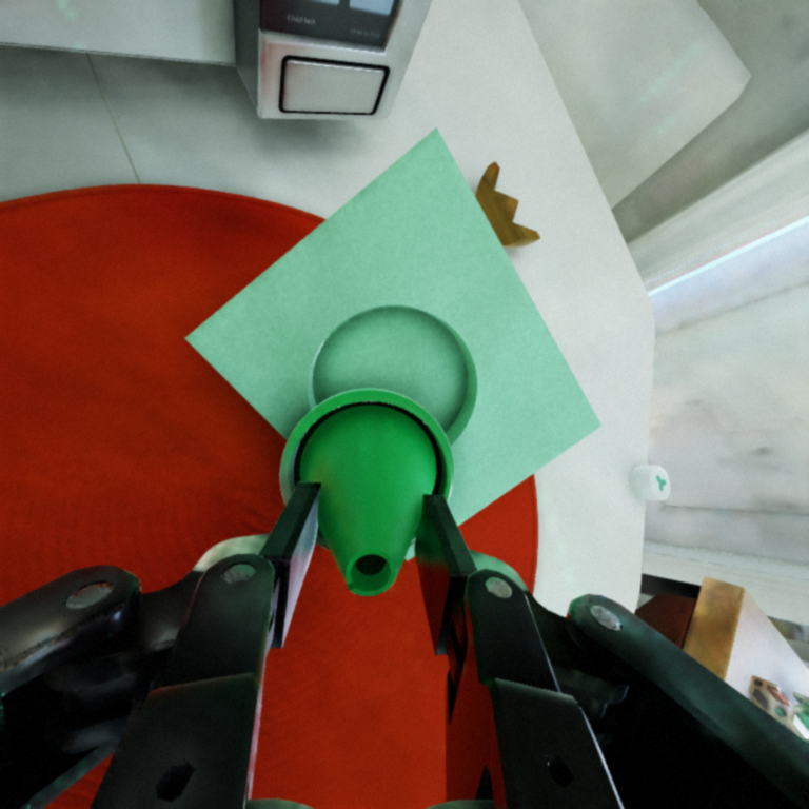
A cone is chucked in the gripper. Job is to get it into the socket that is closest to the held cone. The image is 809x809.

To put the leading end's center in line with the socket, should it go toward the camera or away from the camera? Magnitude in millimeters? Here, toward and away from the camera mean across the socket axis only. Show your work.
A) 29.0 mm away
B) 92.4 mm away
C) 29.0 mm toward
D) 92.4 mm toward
Leading end at [369, 469], socket at [395, 393]
Gap along the axis ≈ 9.0 mm
Pushed straight in, it lands at [369, 459]
Its miss has a component of 60.8 px away from the camera
Scale that way ≈ 2.1 px/mm
Offset = 60.8 / 2.1 = 29.0 mm
Answer: C
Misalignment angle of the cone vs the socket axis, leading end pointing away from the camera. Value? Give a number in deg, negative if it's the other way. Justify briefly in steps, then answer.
If it were straight, the cone would be seen about 29° from end-on
It's seen about 19° from end-on
Its back end leans 29 - 19 = 10° toward the camera, so its leading end points away from the camera
Answer: 10
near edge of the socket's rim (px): [383, 306]
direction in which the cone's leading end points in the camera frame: [-0.11, -0.13, 0.99]
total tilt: 10 deg
